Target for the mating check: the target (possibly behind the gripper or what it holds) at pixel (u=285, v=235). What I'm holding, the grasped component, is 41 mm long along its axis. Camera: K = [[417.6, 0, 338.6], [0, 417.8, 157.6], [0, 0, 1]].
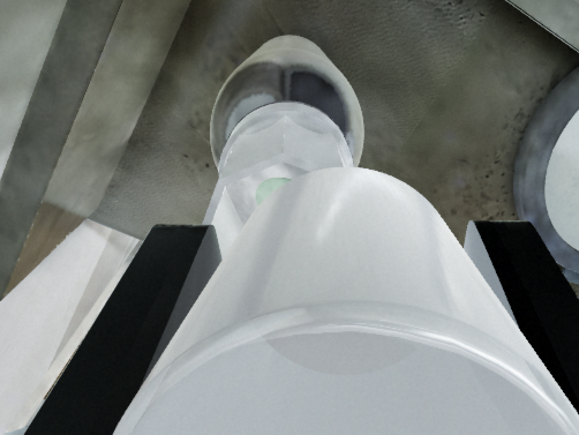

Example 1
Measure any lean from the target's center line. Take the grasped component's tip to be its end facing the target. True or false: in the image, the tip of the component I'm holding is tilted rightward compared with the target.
True
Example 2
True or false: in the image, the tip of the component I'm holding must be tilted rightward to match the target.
False
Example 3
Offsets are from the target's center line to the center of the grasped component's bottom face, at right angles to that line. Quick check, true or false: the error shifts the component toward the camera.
False
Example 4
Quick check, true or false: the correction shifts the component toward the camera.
True
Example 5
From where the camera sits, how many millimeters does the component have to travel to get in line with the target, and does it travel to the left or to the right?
9 mm, to the left
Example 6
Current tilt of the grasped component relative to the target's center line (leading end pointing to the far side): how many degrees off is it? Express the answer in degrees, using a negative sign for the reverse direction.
10
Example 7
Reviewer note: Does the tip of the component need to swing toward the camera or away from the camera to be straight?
The tip needs to swing 10° toward the camera.
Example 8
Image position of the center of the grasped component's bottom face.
[345, 278]
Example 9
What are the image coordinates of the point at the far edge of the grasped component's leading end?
[350, 380]
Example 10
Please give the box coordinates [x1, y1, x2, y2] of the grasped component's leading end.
[232, 167, 457, 380]
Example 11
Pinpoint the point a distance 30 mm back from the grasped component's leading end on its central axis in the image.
[346, 426]
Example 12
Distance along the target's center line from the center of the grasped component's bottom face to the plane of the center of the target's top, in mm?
10 mm
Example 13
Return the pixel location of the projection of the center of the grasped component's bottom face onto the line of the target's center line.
[284, 266]
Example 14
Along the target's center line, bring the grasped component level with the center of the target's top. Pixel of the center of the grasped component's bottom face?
[338, 246]
